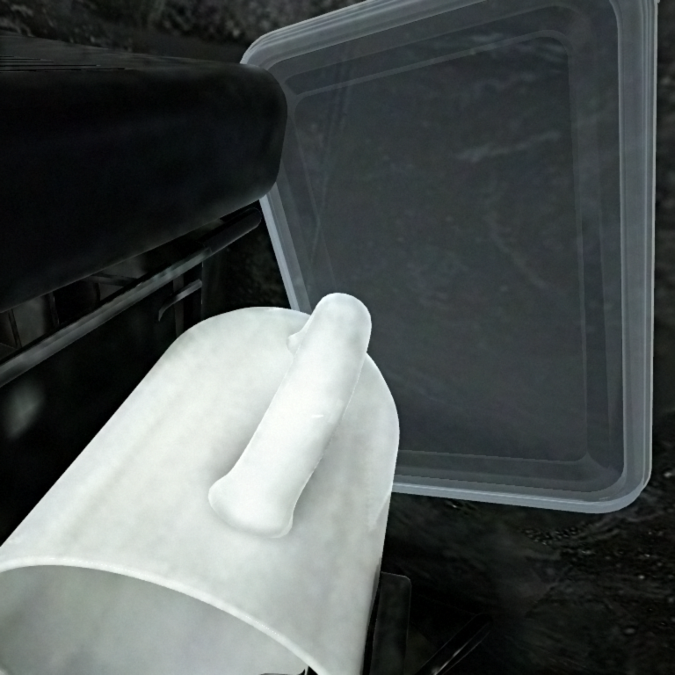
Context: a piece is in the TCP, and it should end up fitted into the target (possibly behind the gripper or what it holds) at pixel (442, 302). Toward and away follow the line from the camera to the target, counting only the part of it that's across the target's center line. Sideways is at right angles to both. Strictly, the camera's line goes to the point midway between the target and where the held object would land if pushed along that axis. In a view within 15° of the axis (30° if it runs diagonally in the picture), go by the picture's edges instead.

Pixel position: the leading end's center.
(285,396)
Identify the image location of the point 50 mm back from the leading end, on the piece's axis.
(230,523)
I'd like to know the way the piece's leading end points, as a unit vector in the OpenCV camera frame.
[0.20, -0.55, 0.81]
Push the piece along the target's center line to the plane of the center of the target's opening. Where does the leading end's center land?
(365,298)
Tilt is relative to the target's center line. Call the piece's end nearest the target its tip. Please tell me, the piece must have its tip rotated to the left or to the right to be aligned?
To the right.
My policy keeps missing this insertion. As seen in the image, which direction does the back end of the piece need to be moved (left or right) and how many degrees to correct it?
Left, 11.2 degrees
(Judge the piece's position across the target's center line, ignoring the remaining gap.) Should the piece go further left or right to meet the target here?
right
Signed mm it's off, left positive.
27.8 mm
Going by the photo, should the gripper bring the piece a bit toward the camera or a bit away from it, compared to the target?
A bit toward the camera, 19.3 mm.
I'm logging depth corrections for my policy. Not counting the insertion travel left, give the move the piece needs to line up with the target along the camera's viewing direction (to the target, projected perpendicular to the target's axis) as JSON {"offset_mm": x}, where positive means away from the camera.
{"offset_mm": -19.3}
